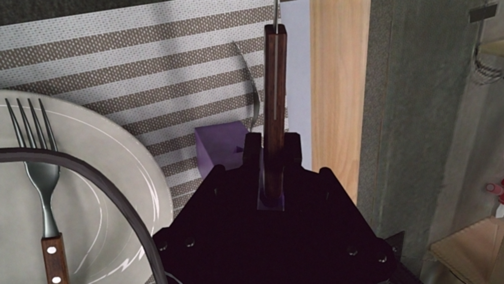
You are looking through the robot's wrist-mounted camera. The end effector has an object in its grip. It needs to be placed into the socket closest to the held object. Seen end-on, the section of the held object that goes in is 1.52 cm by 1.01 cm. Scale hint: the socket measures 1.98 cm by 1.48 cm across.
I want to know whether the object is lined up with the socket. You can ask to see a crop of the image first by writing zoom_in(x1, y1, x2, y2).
zoom_in(220, 100, 340, 220)
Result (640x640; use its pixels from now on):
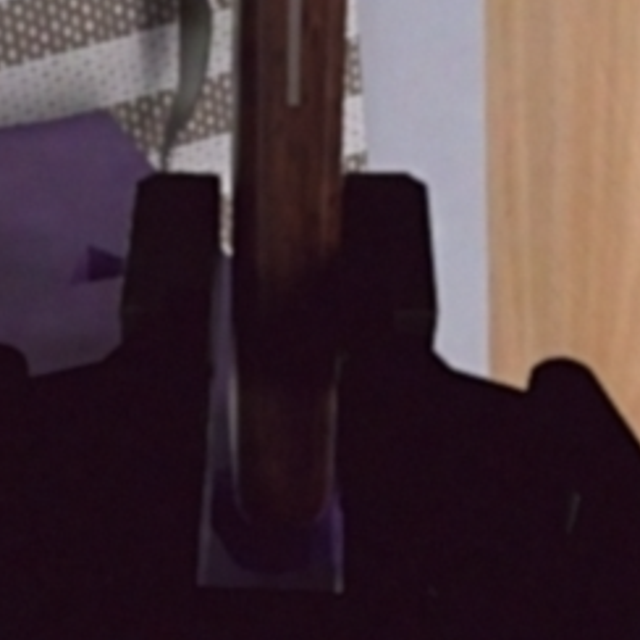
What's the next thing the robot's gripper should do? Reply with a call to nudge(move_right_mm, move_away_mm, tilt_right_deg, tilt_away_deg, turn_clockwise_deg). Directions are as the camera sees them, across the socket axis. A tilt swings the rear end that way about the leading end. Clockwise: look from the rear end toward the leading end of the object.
nudge(-0.3, 0.3, 0, 11, -19)
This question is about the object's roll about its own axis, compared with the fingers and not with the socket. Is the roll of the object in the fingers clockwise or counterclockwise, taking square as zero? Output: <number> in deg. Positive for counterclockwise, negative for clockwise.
5
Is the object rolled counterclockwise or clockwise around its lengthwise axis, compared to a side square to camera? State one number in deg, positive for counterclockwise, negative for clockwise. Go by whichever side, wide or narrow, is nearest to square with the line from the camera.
5
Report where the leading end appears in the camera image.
[278, 489]
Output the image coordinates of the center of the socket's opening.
[275, 513]
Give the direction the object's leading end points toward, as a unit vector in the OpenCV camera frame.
[0.02, 0.80, 0.60]
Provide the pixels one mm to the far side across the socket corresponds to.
5.5
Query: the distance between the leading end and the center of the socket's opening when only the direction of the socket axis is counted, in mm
3.4
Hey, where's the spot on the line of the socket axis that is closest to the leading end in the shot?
[275, 487]
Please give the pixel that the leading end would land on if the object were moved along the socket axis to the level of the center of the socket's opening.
[277, 515]
